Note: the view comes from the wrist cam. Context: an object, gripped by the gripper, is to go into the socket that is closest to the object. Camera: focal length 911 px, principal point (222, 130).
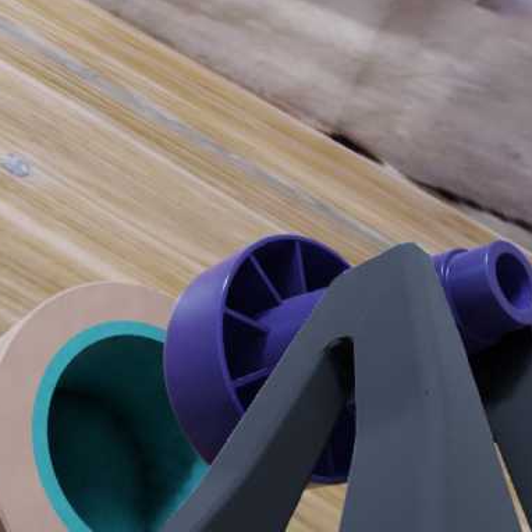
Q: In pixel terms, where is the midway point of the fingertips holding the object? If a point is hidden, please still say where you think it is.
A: (430, 294)
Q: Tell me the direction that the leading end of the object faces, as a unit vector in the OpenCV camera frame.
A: [-0.62, 0.41, 0.67]
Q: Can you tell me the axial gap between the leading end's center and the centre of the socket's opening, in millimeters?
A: 31.6 mm
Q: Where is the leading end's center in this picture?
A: (248, 376)
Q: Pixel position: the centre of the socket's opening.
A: (145, 438)
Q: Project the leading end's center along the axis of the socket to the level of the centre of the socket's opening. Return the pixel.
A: (142, 436)
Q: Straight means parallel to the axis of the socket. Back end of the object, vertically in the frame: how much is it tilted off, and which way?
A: 7°, down
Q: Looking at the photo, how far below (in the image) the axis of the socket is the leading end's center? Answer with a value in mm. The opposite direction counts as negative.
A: -0.5
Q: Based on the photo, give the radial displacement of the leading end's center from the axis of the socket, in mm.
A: 0.7 mm
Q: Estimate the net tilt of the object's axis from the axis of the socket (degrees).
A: 7°
